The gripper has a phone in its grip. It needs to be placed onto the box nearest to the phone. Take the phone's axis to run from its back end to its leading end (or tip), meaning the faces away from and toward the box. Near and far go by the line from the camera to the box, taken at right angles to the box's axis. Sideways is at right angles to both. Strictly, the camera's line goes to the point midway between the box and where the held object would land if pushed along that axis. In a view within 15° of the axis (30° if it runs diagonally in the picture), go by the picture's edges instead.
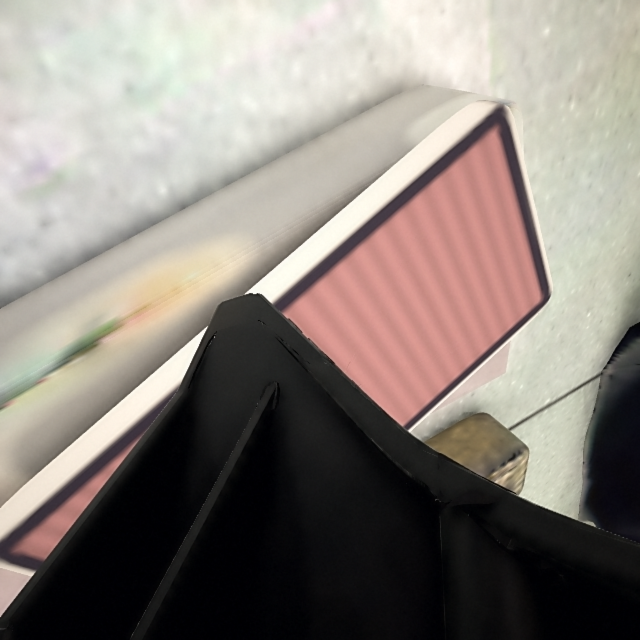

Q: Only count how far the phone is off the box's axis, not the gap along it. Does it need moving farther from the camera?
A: No.
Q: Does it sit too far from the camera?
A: Yes.
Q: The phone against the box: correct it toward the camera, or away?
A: toward the camera
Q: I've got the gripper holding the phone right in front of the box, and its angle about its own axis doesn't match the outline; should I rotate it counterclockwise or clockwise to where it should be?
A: Rotate it 12° clockwise.
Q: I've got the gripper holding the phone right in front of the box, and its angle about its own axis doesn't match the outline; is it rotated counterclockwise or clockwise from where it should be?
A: It's rotated 12° counterclockwise from where it should be.
